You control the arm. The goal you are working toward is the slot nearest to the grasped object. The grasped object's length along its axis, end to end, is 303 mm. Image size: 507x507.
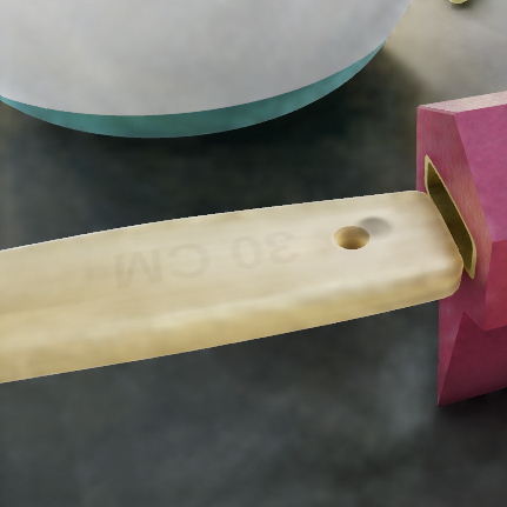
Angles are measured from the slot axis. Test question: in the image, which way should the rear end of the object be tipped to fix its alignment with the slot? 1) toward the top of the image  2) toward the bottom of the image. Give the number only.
2

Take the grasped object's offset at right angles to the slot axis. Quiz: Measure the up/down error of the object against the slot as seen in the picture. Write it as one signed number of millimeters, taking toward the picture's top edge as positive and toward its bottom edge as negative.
-5 mm

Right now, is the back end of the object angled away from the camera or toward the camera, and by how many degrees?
Toward the camera, 4 degrees
